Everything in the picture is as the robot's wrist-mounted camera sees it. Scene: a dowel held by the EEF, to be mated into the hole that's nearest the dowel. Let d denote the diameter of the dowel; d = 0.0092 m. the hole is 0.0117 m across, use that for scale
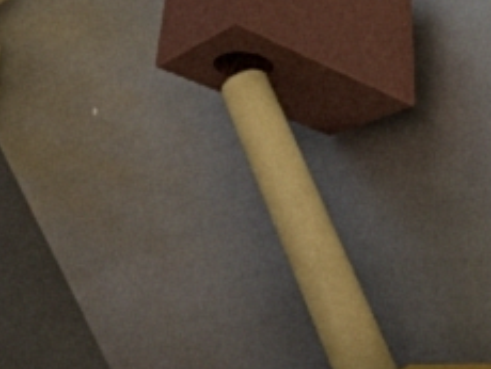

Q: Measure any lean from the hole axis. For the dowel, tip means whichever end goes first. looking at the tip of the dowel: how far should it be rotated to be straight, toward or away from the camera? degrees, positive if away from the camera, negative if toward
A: -6°
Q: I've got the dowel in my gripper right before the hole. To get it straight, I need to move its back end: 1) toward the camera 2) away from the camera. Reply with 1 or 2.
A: 2
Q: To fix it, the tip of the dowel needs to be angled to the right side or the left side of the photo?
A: It needs to be angled to the right side.
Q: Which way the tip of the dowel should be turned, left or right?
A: It should be turned to the right.
